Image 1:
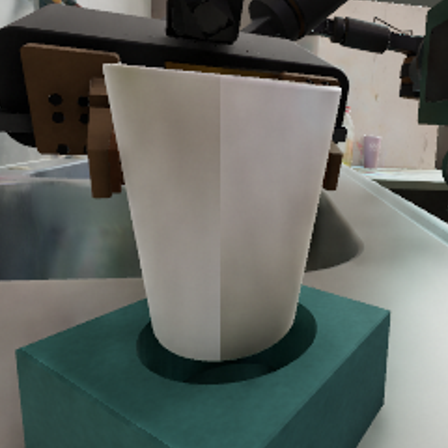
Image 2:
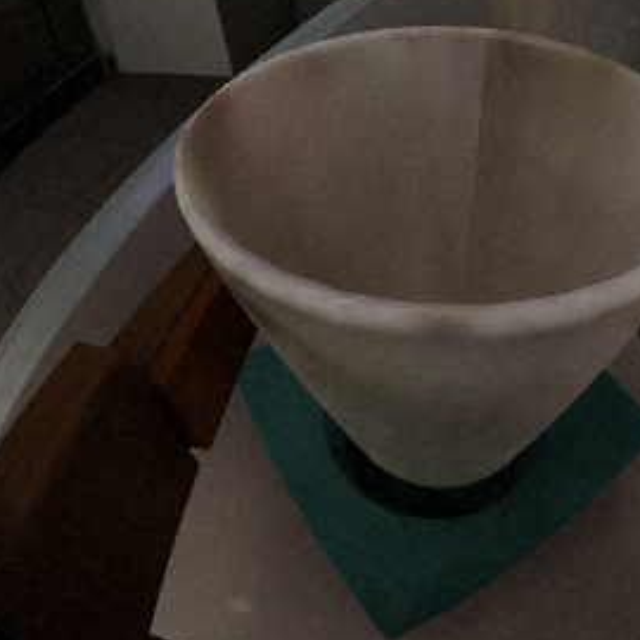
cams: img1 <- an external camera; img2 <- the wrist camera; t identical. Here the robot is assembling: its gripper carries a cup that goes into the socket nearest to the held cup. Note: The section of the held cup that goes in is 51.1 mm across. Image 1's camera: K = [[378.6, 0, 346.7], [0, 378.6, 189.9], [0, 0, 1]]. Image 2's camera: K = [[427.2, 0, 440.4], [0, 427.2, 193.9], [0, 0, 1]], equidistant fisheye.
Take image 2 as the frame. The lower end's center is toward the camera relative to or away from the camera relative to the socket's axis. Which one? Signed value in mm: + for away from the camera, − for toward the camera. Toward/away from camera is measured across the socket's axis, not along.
0.2

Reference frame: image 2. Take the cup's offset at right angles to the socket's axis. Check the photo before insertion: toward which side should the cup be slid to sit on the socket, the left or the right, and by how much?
The left, 1.6 mm

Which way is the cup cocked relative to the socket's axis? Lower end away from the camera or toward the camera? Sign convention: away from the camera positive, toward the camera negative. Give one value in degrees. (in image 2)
-6

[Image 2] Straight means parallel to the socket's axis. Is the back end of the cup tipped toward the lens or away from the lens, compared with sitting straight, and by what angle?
Away from the lens, 6°

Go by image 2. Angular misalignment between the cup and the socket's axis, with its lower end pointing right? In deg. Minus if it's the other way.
0
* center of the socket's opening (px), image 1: (232, 327)
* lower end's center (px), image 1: (227, 315)
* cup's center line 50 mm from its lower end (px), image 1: (230, 167)
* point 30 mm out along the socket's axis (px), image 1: (232, 241)
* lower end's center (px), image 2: (441, 401)
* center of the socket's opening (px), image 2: (434, 407)
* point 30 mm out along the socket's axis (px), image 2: (434, 360)
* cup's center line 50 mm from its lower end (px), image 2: (445, 257)
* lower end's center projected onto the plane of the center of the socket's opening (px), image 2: (441, 407)
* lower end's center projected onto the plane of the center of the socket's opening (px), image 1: (227, 328)
